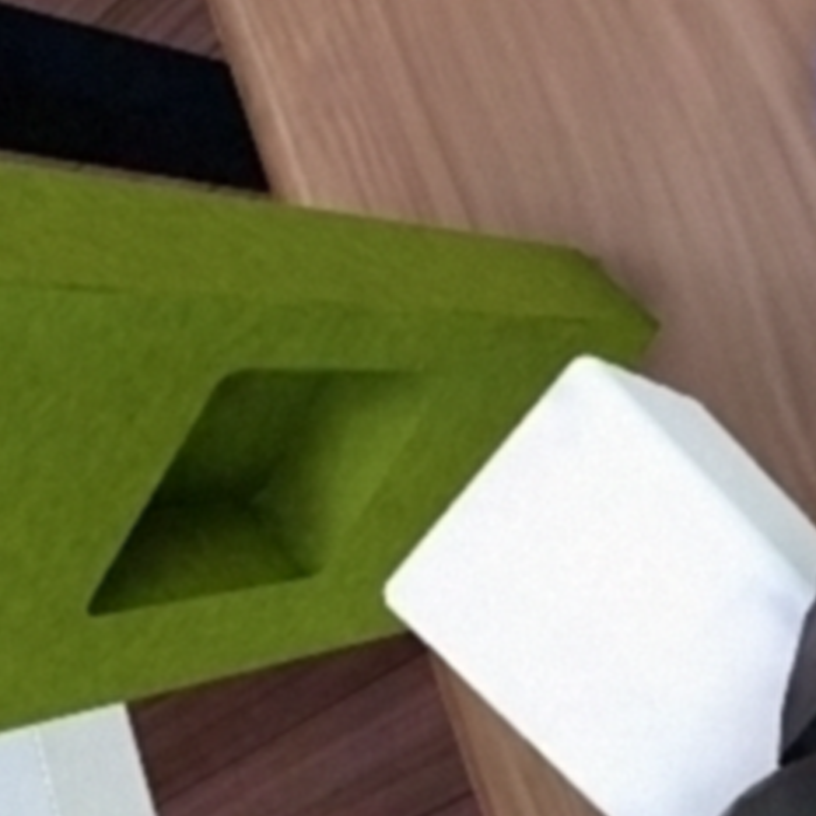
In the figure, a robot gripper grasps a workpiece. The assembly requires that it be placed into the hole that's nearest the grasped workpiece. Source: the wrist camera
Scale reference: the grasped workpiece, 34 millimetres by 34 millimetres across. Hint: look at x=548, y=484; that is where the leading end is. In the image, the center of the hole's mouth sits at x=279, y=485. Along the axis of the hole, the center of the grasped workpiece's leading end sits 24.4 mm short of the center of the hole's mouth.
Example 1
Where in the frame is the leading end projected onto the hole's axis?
x=400, y=626
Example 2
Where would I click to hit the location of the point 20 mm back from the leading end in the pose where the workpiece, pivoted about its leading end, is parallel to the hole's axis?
x=663, y=601
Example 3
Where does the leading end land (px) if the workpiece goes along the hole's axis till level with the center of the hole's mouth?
x=422, y=355
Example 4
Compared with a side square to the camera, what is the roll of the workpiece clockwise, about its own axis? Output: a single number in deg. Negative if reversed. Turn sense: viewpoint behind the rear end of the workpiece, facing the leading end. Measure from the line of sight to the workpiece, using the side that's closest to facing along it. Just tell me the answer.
-15
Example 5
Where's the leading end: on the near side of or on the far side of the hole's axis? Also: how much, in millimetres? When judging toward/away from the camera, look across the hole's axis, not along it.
1.8 mm to the near side
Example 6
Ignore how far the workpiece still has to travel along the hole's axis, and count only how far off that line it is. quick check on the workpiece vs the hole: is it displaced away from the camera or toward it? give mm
toward the camera, 1.8 mm
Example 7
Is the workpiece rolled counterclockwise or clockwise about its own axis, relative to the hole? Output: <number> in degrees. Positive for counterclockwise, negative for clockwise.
-13
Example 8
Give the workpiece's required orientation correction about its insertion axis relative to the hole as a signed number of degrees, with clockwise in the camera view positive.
-13°
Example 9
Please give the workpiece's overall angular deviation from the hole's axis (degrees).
1
